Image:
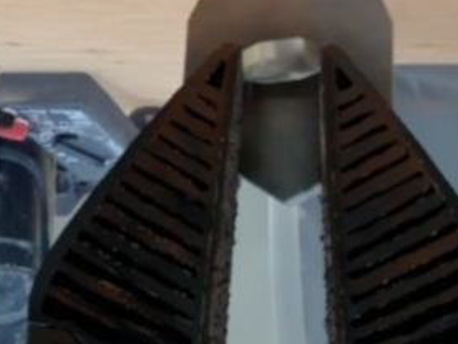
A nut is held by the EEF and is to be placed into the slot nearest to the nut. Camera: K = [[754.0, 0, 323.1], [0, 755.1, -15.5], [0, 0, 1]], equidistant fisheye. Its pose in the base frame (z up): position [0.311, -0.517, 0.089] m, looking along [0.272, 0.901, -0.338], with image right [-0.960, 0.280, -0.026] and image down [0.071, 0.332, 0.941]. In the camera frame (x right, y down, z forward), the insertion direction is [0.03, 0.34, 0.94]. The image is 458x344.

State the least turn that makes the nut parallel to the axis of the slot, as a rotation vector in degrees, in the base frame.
[3, -1, 4]
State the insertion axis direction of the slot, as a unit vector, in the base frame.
[0.25, 0.97, 0.00]
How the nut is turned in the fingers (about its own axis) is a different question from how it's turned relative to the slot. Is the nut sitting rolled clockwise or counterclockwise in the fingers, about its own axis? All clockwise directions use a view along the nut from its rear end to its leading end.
counterclockwise
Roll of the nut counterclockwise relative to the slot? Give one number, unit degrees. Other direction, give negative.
9
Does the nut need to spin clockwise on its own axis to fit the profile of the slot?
yes
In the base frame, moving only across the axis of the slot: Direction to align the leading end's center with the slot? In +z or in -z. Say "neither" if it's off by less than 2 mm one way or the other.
neither
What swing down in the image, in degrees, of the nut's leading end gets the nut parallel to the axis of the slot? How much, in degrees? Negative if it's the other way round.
3
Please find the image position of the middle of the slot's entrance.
[286, 80]
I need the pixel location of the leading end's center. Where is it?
[281, 67]
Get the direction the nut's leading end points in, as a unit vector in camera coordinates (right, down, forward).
[-0.03, 0.29, 0.96]
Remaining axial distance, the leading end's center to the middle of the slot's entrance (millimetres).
Can't tell exactly when looking along the axis: probably 7 to 22 mm. A look from the side would settle it.
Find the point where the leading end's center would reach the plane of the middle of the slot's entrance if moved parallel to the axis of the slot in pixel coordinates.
[285, 78]
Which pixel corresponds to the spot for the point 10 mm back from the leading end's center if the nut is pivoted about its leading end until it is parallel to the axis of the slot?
[276, 53]
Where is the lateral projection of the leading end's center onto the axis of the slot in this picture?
[283, 69]
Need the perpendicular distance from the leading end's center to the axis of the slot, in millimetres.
0 mm
